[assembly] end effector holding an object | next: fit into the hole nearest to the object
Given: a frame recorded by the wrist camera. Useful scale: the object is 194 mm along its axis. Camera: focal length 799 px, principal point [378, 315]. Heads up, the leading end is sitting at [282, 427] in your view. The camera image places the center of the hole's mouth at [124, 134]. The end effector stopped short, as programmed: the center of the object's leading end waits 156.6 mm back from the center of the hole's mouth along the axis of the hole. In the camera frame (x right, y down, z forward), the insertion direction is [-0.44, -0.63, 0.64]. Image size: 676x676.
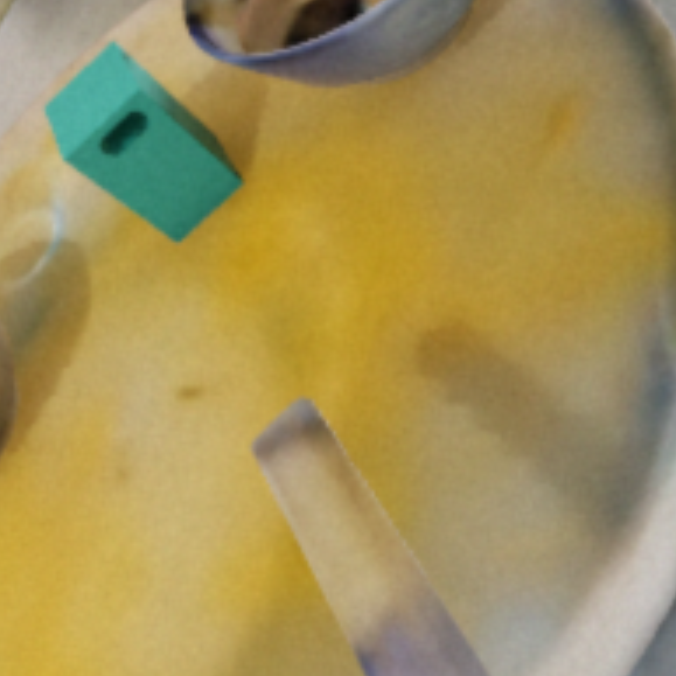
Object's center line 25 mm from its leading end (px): [326, 502]
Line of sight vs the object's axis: 44 degrees
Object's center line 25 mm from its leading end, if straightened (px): [327, 515]
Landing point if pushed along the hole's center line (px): [121, 106]
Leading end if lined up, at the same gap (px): [281, 458]

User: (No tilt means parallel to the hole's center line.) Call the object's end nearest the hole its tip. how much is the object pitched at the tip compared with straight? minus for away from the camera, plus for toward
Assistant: -9°

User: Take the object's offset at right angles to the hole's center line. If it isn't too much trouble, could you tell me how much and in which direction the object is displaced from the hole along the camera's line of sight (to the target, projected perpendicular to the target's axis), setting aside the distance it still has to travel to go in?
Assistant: 10.4 mm toward the camera

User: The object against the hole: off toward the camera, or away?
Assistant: toward the camera
